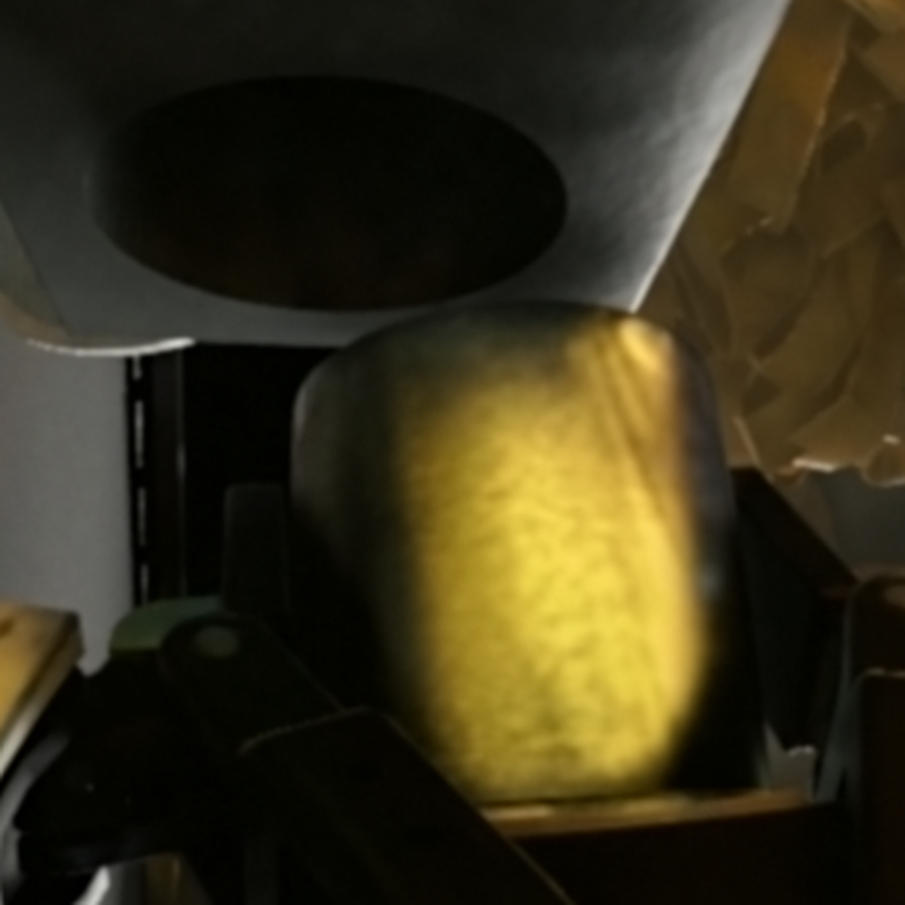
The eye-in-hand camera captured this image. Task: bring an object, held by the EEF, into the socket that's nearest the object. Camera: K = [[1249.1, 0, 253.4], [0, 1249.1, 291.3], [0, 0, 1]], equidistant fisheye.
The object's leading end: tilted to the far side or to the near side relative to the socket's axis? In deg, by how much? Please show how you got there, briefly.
If it were straight, the object would be seen about 70° from end-on
It's seen about 66° from end-on
Its tail end leans 70 - 66 = 4° to the near side, so its leading end points to the far side
Final answer: 4° to the far side
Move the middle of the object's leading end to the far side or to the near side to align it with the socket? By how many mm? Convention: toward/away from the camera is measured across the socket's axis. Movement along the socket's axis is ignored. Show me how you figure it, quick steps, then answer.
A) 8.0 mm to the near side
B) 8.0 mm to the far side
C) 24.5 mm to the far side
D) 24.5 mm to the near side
Leading end at (502, 391), socket at (325, 214)
Gap along the axis ≈ 13.9 mm
Pushed straight in, it lands at (501, 297)
Its miss has a component of 81.6 px to the far side
Scale that way ≈ 3.33 px/mm
Offset = 81.6 / 3.33 = 24.5 mm
Final answer: D
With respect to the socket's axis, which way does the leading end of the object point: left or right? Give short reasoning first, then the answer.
Leading end at (502, 391)
50 mm back along its center line: (524, 762)
If it were straight, that would be at (499, 765)
The difference has a component of 22.8 px right
At about 8.02 px/mm, that's 22.8 / 8.02 = 2.8 mm
Its tail end leans asin(2.8 / 50) = 3° that way, so its leading end points left
Final answer: left
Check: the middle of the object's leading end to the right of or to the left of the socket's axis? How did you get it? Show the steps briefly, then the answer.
Leading end at (502, 391), socket at (325, 214)
Gap along the axis ≈ 13.9 mm
Pushed straight in, it lands at (501, 297)
Its miss has a component of 176.5 px right
Scale that way ≈ 7.61 px/mm
Offset = 176.5 / 7.61 = 23.2 mm
Final answer: right
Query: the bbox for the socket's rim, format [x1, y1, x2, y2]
[85, 76, 567, 311]
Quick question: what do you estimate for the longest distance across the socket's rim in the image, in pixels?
482
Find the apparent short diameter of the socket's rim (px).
236
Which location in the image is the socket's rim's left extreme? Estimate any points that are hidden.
(86, 214)
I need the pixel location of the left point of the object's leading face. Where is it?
(295, 399)
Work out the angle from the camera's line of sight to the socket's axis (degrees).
62
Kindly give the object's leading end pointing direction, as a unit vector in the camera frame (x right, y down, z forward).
[0.01, -0.88, 0.48]
